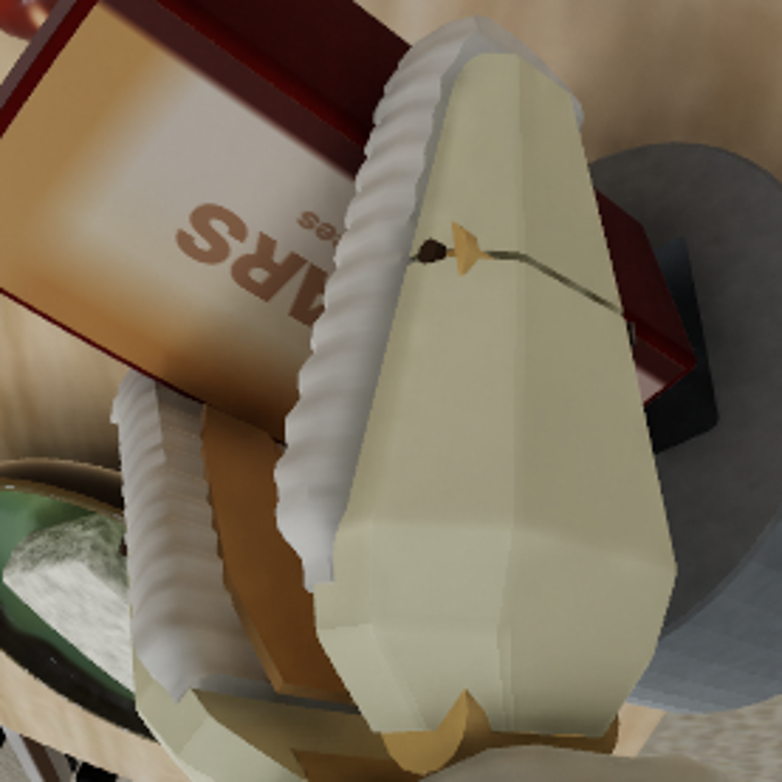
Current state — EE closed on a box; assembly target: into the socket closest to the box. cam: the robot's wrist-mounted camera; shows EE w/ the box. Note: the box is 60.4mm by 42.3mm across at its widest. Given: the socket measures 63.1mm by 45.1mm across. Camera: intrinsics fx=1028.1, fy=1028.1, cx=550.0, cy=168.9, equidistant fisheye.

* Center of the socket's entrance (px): [572, 388]
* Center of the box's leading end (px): [560, 381]
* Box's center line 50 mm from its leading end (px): [366, 262]
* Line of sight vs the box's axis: 52.7°
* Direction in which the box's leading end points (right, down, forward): [0.69, 0.53, 0.50]
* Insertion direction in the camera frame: [0.64, 0.51, 0.57]
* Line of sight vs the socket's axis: 47.0°
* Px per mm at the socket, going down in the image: 4.9
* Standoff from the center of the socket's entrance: 3.5 mm
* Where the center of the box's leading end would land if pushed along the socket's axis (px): [571, 387]

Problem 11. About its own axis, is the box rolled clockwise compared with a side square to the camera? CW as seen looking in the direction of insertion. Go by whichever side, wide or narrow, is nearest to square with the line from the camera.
Yes

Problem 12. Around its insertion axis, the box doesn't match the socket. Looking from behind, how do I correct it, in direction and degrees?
Clockwise by 12.4°

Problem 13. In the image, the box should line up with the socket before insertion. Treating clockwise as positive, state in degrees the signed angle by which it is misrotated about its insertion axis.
-12.4°

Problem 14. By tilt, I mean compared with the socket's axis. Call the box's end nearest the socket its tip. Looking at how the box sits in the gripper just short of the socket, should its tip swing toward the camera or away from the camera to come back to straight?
Its tip should swing 4.9° away from the camera.

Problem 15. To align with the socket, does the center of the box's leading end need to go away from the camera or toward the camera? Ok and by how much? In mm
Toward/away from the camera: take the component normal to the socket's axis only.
Toward, 0.4 mm
